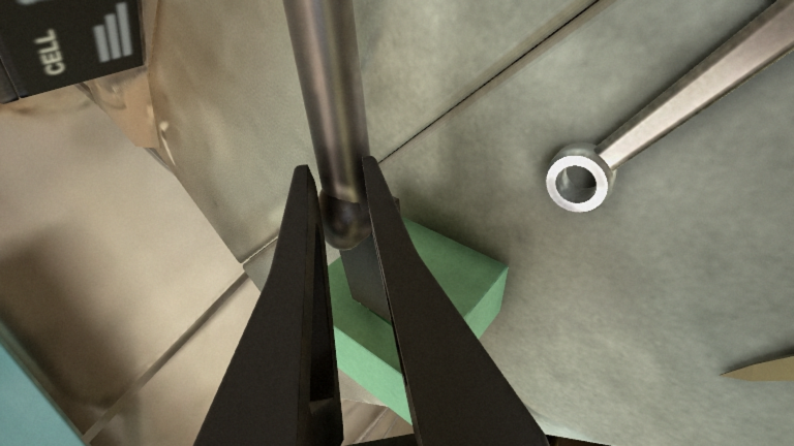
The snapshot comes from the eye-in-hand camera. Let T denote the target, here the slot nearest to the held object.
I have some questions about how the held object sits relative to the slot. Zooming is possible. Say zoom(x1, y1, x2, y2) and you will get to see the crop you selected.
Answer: zoom(220, 20, 560, 360)
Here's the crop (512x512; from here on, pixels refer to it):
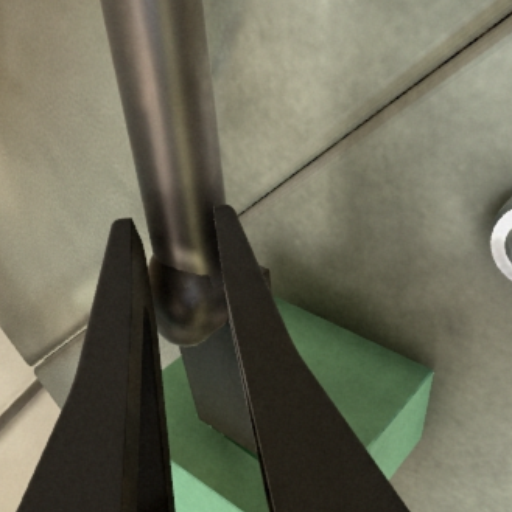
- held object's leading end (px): (240, 443)
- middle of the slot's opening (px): (240, 439)
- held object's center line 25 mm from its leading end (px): (229, 376)
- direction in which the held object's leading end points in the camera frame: [0.09, 0.78, 0.62]
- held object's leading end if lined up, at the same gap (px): (239, 426)
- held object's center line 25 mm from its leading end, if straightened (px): (235, 376)
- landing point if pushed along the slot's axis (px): (242, 456)
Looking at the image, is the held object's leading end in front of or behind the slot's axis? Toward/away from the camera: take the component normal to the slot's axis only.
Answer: in front
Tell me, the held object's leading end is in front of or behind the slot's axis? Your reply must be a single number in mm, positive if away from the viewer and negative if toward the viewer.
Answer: -6
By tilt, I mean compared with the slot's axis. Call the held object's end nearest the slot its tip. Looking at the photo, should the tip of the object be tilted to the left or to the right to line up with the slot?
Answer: To the left.
